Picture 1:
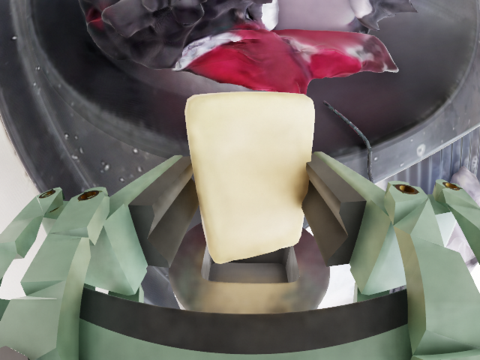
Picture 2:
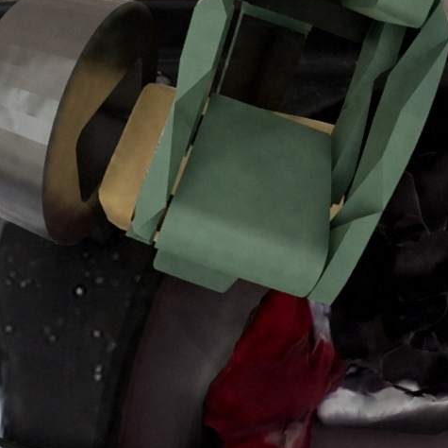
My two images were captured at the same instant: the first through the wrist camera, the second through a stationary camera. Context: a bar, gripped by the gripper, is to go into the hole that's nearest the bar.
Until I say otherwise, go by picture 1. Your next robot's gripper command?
Tilt the bar's rear end 3.0 deg to the right, pivoting on its leading end. Roll it 17.4 deg clockwise, as seen from its rear end. Move the bar 10 mm nearer to the camera. Then guide it straight in.

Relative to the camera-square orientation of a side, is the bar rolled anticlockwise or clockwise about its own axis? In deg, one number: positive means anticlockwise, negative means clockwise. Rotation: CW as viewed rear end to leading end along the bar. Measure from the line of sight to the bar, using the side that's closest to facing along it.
17.9
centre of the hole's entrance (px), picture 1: (250, 257)
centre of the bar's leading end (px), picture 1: (250, 239)
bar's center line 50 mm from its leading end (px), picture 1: (249, 147)
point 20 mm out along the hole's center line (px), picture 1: (252, 228)
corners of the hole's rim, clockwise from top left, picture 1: (208, 235), (291, 237), (301, 282), (198, 280)
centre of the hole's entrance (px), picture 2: (113, 127)
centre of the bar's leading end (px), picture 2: (124, 152)
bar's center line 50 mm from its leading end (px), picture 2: (267, 193)
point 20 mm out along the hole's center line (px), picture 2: (171, 146)
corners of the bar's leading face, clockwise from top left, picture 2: (142, 80), (146, 122), (105, 221), (93, 193)
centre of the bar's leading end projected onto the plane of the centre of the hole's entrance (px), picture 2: (113, 149)
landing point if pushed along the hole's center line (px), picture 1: (250, 244)

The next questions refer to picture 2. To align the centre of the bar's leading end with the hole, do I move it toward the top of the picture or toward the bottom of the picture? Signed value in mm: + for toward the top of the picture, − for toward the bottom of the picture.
7

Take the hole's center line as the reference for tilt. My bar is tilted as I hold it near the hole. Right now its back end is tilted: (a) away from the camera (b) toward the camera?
a

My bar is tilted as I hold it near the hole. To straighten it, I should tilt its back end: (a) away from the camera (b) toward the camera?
b
